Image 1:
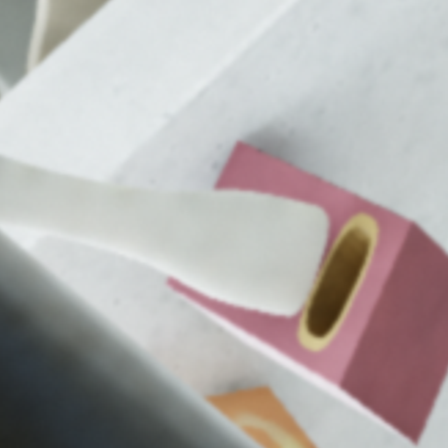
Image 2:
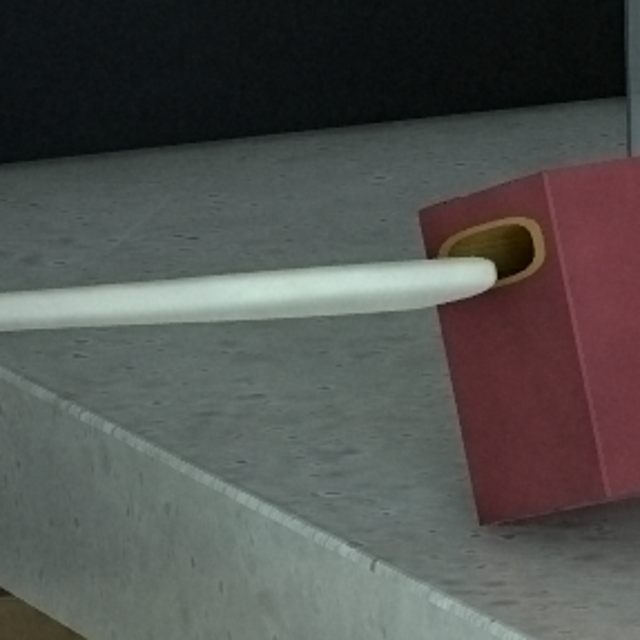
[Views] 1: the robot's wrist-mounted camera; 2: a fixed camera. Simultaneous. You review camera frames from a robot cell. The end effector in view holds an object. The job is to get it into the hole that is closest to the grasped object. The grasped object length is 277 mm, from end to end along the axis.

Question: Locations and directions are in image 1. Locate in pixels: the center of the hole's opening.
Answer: [338, 281]
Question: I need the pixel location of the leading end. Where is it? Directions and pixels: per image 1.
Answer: [310, 262]
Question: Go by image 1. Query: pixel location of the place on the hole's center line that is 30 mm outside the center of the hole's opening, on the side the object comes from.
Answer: [271, 225]
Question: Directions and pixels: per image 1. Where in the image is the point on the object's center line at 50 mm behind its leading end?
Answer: [173, 232]
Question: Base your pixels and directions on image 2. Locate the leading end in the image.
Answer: [453, 282]
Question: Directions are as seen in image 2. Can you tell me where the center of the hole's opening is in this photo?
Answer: [490, 255]
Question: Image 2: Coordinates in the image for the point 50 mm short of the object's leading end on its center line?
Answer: [209, 299]
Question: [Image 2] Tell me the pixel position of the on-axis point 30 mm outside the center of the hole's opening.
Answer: [318, 283]
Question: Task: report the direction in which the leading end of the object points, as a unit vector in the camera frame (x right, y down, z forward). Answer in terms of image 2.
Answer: [0.66, -0.04, 0.75]
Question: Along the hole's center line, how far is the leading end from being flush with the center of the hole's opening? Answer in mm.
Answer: 7 mm
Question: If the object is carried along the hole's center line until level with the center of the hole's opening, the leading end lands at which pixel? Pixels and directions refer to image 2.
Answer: [495, 275]
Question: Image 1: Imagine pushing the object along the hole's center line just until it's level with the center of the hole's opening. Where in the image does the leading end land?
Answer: [326, 275]
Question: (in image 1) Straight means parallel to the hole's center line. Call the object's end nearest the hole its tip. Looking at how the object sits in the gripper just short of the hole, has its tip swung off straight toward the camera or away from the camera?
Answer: Its tip has swung 6° away from the camera.
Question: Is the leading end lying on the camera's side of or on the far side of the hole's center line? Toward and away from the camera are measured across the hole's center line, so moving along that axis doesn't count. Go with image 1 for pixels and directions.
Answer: far side
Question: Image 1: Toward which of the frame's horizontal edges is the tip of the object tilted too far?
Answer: Toward the top edge
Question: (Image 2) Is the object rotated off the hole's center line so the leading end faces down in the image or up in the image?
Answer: down
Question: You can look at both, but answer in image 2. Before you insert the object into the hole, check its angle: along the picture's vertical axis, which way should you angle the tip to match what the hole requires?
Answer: Up
